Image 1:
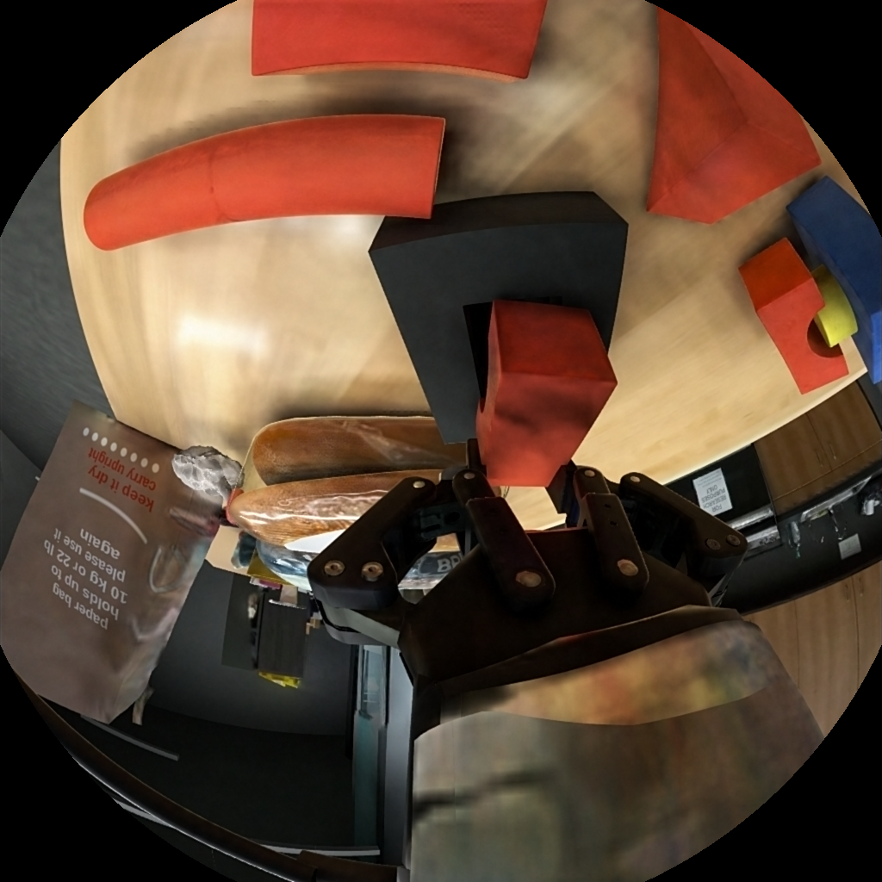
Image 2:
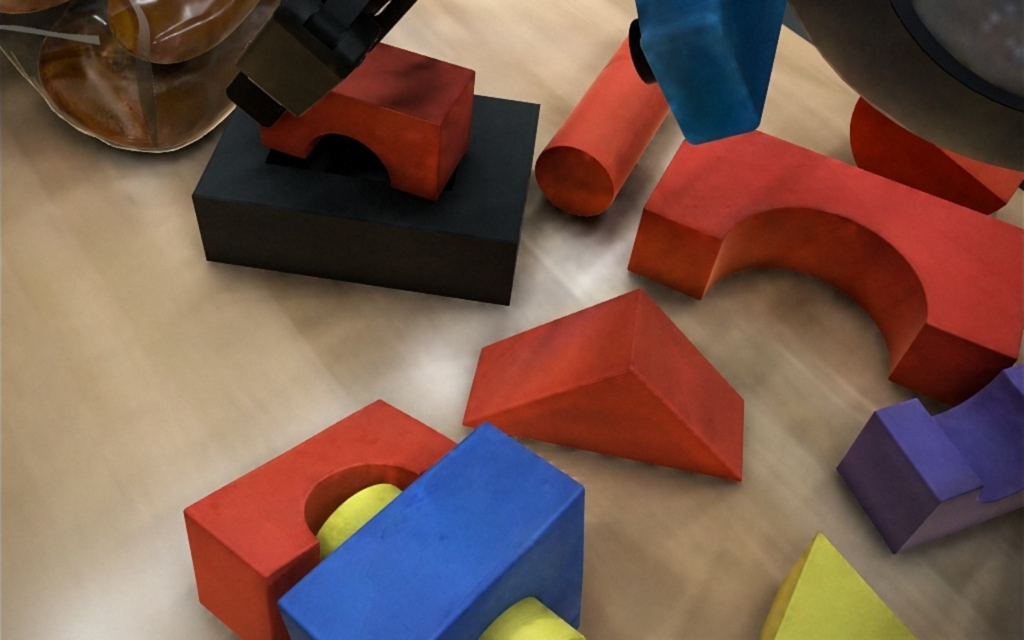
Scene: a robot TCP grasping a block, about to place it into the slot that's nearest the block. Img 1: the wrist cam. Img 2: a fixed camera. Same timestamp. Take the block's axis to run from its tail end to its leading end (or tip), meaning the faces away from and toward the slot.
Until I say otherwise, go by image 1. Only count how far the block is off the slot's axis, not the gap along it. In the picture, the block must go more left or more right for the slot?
More left
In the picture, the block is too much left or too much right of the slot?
Too much right
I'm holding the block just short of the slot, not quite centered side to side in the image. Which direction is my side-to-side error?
Rightward.
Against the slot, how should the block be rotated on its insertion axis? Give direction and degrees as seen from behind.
Anticlockwise 12°
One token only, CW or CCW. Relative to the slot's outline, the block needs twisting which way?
CCW
